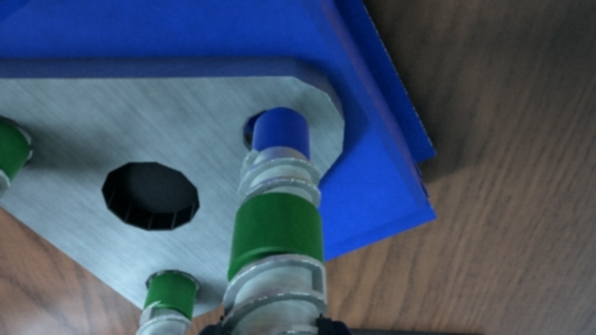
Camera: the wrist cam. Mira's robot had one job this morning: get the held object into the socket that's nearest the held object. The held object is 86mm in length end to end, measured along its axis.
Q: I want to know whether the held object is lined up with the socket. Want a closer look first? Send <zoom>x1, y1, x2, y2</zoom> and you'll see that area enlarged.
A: <zoom>120, 0, 430, 310</zoom>
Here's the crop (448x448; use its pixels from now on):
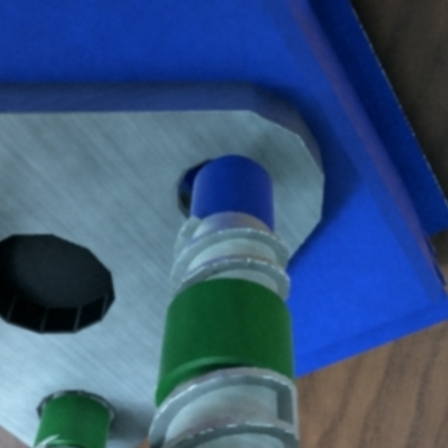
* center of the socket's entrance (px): (222, 200)
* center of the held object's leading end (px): (233, 180)
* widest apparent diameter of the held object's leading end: 70 px
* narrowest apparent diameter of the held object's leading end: 57 px
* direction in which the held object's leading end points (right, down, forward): [-0.01, -0.65, 0.76]
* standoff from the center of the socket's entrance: 12.8 mm
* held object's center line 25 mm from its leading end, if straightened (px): (234, 261)
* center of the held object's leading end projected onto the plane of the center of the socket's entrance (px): (233, 147)
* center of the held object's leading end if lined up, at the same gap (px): (222, 236)
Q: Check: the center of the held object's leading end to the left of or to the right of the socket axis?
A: right
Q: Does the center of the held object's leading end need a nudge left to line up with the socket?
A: yes
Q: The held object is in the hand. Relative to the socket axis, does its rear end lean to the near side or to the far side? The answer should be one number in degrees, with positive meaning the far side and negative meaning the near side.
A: 1
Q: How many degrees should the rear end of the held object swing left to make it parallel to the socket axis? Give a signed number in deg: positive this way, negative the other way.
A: -1
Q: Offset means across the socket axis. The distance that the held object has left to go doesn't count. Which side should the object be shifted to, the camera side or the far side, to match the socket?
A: The far side, 14.3 mm.
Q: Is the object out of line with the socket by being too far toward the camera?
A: Yes
